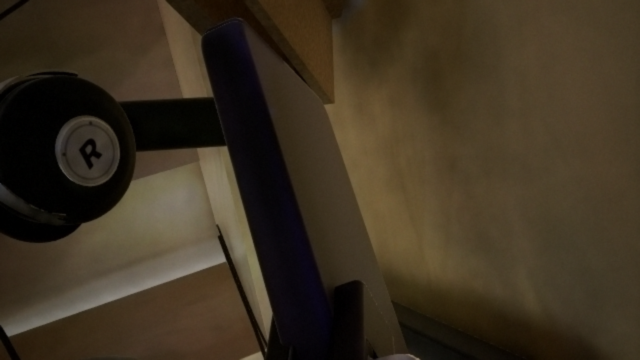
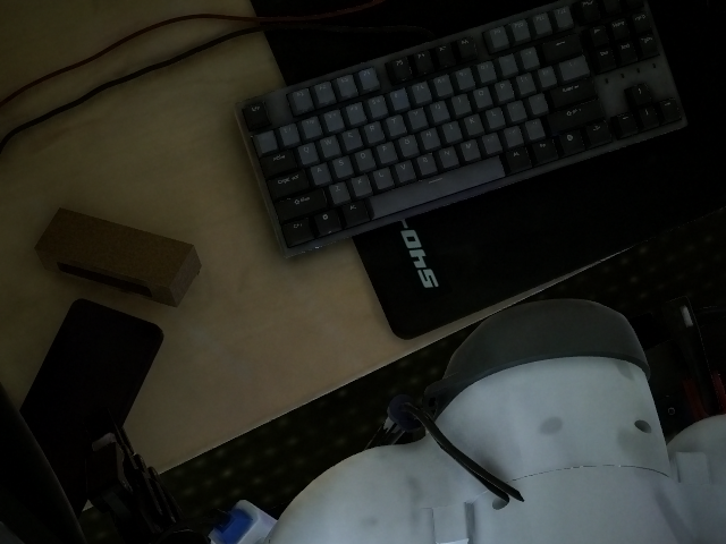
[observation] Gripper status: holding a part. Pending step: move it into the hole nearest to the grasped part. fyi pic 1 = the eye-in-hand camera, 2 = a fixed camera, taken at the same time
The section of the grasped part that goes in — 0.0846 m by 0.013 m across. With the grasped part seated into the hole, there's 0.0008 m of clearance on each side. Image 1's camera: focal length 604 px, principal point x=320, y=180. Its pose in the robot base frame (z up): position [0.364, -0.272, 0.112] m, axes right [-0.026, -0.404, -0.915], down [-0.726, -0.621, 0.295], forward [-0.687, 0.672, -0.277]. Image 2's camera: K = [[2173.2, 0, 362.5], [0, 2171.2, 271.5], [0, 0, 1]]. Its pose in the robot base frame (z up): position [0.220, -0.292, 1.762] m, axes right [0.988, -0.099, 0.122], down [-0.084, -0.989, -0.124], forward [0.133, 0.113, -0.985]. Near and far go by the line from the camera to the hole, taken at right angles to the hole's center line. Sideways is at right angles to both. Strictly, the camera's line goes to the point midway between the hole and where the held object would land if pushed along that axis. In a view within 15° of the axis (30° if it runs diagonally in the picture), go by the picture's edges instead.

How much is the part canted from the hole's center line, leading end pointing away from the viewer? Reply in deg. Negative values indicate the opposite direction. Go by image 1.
3
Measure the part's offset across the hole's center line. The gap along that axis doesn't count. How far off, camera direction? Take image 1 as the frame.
25.0 mm too close to the camera.
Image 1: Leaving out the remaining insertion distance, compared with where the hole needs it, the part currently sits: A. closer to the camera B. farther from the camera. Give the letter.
A
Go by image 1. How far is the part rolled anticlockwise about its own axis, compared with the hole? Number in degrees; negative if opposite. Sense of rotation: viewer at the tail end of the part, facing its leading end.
1
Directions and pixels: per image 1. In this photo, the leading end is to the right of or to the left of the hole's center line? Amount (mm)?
Right, 2.9 mm
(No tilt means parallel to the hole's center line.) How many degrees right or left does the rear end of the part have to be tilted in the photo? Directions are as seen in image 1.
16° left.
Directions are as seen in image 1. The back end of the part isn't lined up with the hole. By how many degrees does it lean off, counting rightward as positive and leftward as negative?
+16°
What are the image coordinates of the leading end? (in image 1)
x=270, y=68
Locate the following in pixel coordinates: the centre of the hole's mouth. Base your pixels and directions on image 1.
x=262, y=51
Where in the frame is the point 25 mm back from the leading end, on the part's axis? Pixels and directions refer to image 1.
x=292, y=138
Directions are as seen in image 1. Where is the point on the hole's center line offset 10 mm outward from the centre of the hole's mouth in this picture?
x=262, y=77
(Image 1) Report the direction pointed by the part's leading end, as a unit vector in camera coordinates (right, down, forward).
[-0.30, -0.92, 0.25]
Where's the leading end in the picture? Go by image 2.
x=121, y=312
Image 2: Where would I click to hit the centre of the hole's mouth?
x=103, y=279
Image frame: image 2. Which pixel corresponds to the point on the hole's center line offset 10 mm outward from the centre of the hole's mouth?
x=97, y=289
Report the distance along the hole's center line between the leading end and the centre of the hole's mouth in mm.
18.0 mm
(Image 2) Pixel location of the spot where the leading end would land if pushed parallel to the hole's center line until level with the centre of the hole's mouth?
x=131, y=294
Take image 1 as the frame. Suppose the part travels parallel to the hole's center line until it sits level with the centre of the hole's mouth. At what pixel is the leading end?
x=270, y=17
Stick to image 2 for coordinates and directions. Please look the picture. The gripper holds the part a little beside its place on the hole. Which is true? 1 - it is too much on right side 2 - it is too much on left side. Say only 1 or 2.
1
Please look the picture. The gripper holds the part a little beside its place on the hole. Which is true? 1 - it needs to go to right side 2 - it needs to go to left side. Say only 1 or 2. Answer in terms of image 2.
2
